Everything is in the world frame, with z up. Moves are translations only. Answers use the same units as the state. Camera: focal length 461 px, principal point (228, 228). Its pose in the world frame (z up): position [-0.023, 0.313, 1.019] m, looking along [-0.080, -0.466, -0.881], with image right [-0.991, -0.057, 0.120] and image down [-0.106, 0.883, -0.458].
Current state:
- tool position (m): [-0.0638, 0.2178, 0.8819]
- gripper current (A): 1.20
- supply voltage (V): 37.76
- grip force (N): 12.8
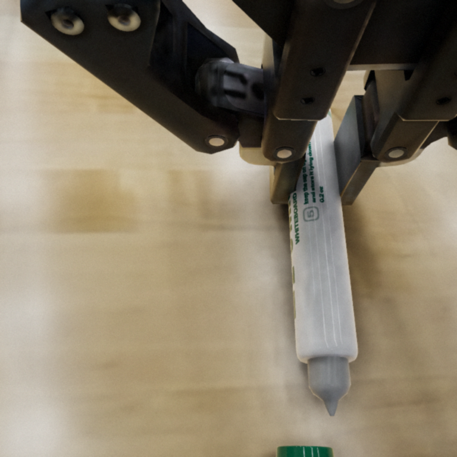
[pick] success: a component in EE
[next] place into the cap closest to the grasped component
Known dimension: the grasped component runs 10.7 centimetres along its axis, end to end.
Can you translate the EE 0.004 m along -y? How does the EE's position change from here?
[0.0000, -0.0040, 0.0000]
